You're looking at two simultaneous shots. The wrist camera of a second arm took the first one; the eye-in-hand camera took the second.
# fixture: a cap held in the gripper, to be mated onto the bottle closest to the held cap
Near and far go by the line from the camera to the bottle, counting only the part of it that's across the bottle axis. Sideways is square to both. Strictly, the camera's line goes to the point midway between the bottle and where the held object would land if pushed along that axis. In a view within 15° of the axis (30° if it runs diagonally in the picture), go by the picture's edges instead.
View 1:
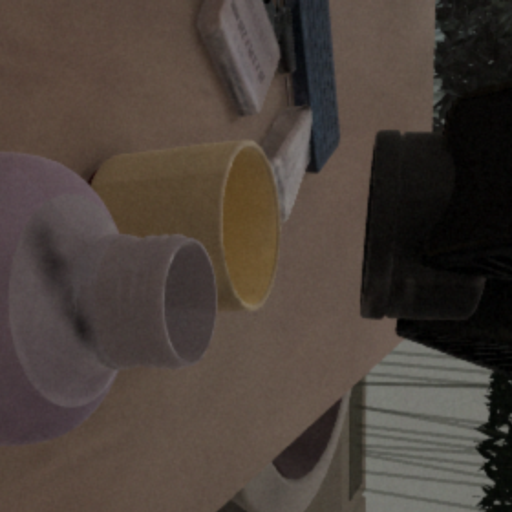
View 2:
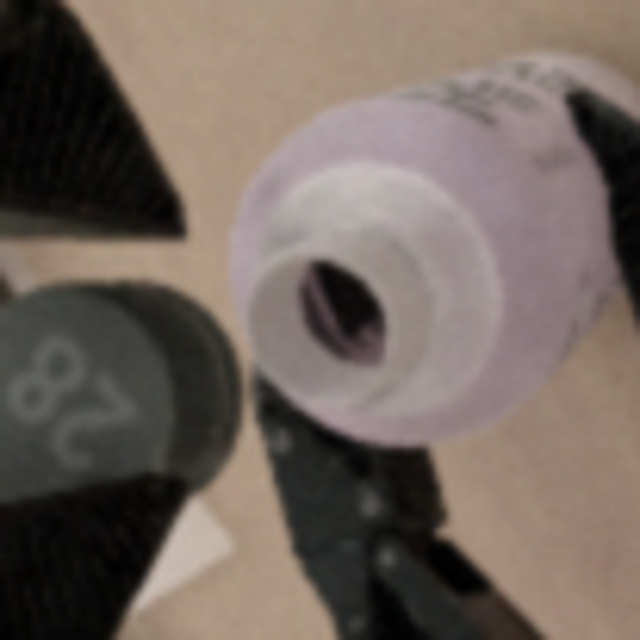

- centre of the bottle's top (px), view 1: (191, 302)
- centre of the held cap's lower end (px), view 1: (367, 226)
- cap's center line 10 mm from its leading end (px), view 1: (431, 228)
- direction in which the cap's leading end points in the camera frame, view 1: [-0.96, -0.08, 0.26]
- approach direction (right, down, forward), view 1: [-0.87, -0.05, 0.49]
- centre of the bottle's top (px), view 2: (319, 330)
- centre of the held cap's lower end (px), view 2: (141, 396)
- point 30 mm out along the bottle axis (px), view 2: (236, 384)
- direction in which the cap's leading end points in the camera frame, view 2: [0.20, -0.04, 0.98]
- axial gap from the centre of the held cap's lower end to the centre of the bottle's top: 31 mm
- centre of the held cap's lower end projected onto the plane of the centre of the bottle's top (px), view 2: (237, 339)
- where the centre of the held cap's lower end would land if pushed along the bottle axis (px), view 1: (200, 233)

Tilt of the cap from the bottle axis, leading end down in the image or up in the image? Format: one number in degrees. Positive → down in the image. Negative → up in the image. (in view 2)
13

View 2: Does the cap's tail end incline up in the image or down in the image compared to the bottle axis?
up

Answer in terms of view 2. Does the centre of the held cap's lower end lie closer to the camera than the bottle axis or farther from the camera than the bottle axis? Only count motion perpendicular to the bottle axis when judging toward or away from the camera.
farther

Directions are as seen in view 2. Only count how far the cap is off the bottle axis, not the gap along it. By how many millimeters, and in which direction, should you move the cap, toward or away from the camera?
12 mm toward the camera

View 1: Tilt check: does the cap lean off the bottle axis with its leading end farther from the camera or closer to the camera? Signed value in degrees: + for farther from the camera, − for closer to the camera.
-14

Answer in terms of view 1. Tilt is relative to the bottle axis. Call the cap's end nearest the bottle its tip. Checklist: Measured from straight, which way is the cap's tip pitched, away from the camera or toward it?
The tip is pitched 14° toward the camera.
